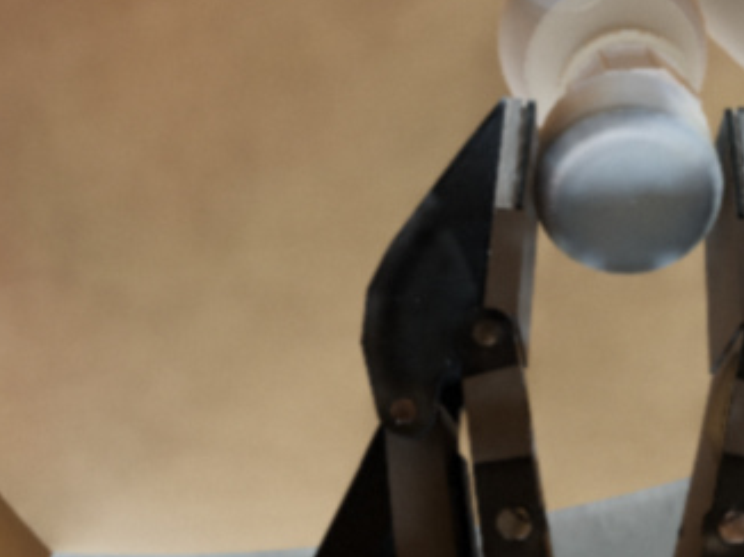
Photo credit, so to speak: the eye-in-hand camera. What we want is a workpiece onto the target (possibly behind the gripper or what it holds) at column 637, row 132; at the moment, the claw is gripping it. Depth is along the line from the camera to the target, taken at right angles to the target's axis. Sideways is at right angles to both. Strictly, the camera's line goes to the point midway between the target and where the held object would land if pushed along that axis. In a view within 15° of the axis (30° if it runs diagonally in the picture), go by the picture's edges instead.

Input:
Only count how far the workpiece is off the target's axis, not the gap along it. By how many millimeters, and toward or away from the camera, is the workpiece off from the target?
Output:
0.9 mm away from the camera.
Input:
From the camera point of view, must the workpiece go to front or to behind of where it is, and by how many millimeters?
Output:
To front, 0.9 mm
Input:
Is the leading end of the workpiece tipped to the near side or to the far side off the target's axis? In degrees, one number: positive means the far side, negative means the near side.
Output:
-1
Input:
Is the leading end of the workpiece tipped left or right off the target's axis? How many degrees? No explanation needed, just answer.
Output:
6 degrees right
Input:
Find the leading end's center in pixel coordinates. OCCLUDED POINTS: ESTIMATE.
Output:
[624, 152]
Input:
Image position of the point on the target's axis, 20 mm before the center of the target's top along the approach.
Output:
[655, 177]
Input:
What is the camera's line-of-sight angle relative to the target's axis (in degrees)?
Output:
24
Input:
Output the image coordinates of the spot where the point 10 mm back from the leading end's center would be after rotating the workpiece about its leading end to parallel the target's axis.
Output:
[632, 175]
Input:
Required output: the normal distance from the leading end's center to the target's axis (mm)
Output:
3.6
